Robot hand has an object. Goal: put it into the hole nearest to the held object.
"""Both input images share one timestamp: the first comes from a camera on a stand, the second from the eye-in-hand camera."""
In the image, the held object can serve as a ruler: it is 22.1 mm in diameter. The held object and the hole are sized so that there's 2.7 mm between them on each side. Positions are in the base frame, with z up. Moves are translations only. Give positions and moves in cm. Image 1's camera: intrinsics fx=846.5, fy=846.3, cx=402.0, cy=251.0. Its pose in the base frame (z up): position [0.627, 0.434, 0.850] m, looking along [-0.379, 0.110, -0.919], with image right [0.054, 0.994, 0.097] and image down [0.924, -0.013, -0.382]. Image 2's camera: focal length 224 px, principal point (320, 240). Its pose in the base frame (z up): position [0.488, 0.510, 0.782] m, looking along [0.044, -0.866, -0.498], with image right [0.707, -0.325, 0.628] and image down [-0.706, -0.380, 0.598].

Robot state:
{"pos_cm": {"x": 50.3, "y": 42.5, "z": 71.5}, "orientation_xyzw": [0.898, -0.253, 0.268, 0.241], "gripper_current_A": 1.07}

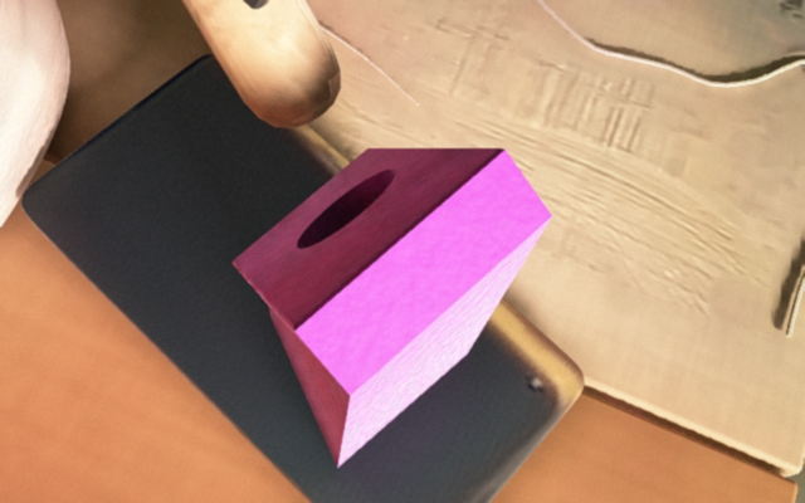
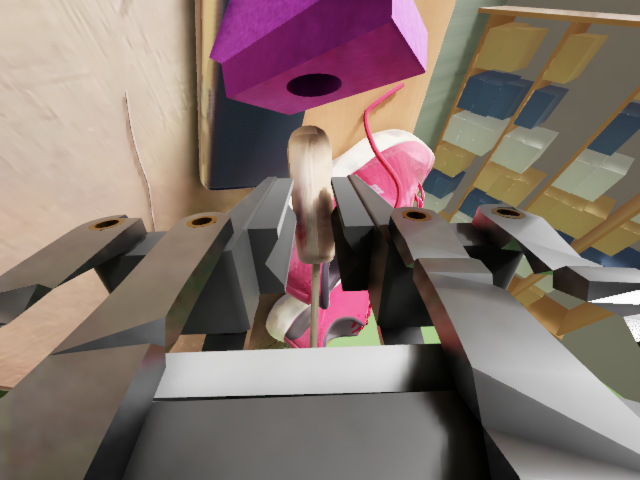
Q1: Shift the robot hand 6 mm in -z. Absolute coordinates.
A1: {"x": 50.3, "y": 42.5, "z": 70.9}
